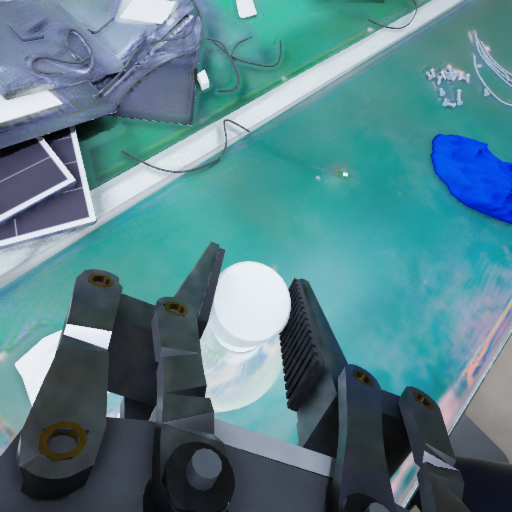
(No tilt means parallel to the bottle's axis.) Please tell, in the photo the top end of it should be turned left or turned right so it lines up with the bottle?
left

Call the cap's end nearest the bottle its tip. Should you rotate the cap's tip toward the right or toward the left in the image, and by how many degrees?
Toward the right, 6°

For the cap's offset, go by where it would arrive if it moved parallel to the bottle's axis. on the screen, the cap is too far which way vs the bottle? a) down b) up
a

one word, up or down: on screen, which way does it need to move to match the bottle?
up

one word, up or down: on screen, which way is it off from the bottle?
down

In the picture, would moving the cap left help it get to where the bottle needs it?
No

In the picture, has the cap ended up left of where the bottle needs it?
Yes

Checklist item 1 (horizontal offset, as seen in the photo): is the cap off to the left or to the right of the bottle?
Left

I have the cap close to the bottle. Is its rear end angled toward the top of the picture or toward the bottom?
Bottom
